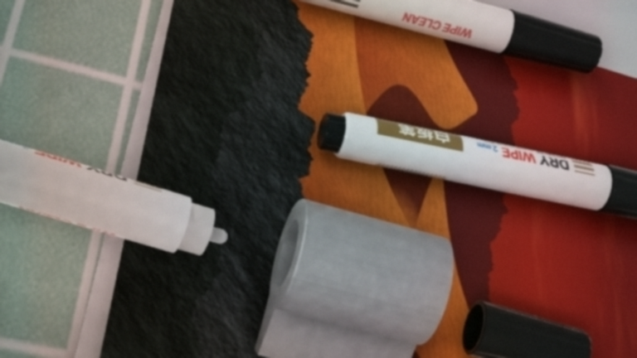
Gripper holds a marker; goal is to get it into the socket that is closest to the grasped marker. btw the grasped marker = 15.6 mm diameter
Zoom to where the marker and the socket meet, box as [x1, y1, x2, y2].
[0, 8, 350, 358]
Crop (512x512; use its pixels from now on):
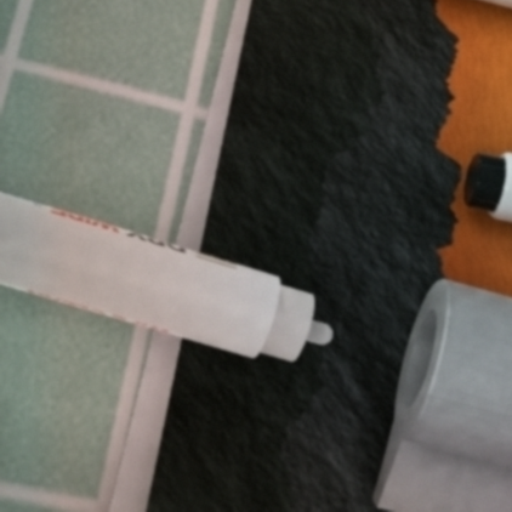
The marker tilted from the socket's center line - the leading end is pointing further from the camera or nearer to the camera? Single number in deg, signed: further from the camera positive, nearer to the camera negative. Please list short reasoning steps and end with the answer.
If it were straight, the marker would be seen about 82° from end-on
It's seen about 76° from end-on
Its tail end leans 82 - 76 = 6° nearer to the camera, so its leading end points further from the camera
=> 6
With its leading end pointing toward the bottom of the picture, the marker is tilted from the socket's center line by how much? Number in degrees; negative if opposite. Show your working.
Leading end at [331, 336]
50 mm back along its center line: [69, 258]
If it were straight, that would be at [66, 267]
The difference has a component of 9.2 px toward the top of the picture
At about 5.59 px/mm, that's 9.2 / 5.59 = 1.6 mm
Its tail end leans asin(1.6 / 50) = 2° that way, so its leading end points toward the bottom of the picture
=> 2
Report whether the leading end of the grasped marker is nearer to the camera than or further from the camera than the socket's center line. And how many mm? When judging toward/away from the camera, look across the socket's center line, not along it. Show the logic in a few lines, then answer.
Leading end at [331, 336], socket at [420, 358]
Gap along the axis ≈ 17.5 mm
Pushed straight in, it lands at [420, 359]
Its miss has a component of 0.3 px nearer to the camera
Scale that way ≈ 1.06 px/mm
Offset = 0.3 / 1.06 = 0.3 mm
=> nearer, 0.3 mm
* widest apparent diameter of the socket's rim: 102 px
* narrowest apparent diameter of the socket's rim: 20 px
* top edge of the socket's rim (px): [433, 309]
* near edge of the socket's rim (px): [430, 361]
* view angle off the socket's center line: 78 degrees
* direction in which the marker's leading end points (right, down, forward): [0.91, 0.30, 0.31]
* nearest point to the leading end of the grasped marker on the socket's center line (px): [332, 335]
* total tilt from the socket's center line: 6 degrees
